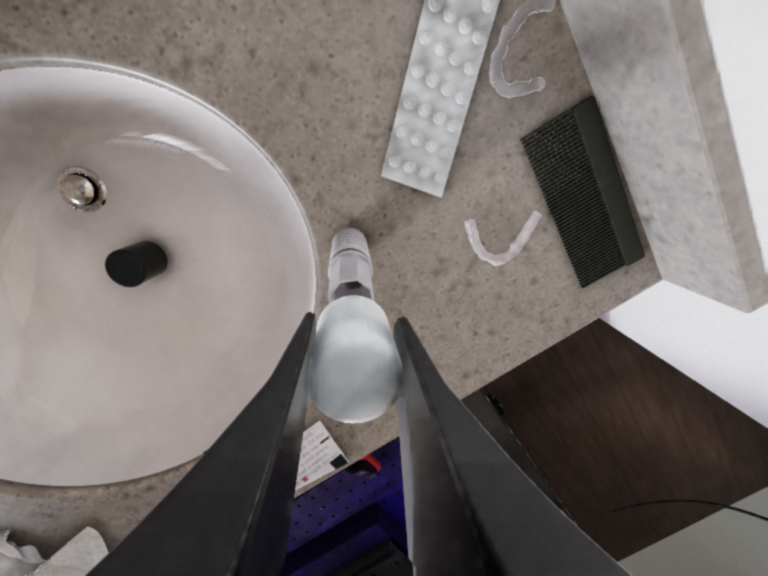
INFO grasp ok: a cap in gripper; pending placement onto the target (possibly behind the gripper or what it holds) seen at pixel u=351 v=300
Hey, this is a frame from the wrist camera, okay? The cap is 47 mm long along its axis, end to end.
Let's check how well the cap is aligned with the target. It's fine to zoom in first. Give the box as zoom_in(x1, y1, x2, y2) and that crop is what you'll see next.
zoom_in(240, 200, 440, 400)
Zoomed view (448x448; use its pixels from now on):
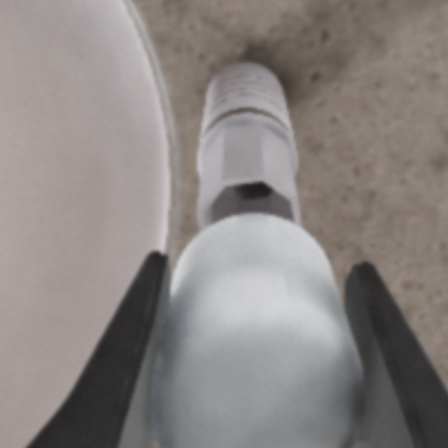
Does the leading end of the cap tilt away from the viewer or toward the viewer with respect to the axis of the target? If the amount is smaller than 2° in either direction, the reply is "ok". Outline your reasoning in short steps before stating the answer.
If it were straight, the cap would be seen about 27° from end-on
It's seen about 21° from end-on
Its back end leans 27 - 21 = 6° toward the viewer, so its leading end points away from the viewer
Answer: away
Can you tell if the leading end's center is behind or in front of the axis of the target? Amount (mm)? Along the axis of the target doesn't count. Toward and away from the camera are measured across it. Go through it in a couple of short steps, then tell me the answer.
Leading end at (253, 285), target at (250, 225)
Gap along the axis ≈ 32.2 mm
Pushed straight on, it lands at (250, 221)
Its miss has a component of 3.6 px toward the viewer
Scale that way ≈ 4.09 px/mm
Offset = 3.6 / 4.09 = 0.9 mm
Answer: in front, 0.9 mm
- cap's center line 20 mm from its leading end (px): (255, 329)
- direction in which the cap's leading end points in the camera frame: [-0.10, -0.25, 0.96]
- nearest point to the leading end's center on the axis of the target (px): (252, 290)
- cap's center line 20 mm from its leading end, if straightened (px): (255, 340)
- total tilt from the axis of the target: 6°
